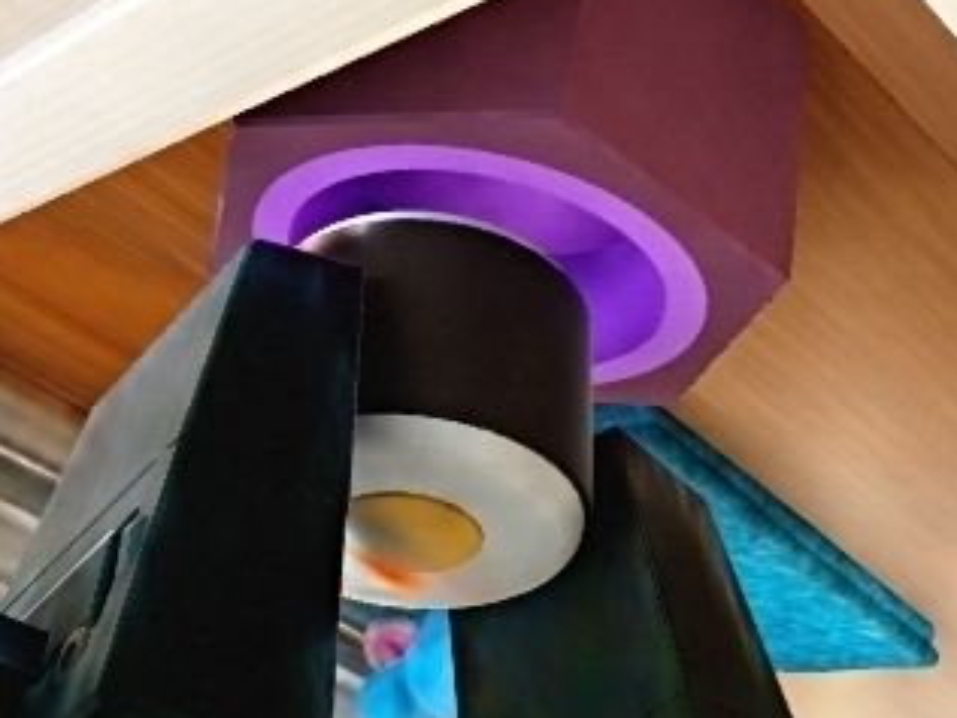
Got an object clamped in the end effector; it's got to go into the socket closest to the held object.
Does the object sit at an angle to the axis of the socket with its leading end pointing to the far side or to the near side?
far side
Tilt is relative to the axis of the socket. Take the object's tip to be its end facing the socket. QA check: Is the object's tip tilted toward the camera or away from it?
The tip is tilted 10° away from the camera.
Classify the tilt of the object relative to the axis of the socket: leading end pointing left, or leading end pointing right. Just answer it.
left
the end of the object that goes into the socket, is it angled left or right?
left
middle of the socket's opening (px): (473, 279)
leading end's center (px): (425, 307)
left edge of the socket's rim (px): (288, 237)
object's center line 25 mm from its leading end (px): (403, 537)
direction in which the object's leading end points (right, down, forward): [0.10, -0.73, 0.68]
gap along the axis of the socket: 4 mm
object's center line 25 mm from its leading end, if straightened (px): (368, 550)
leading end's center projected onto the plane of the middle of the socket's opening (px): (434, 271)
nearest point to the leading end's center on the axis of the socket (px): (466, 315)
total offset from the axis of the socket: 4 mm
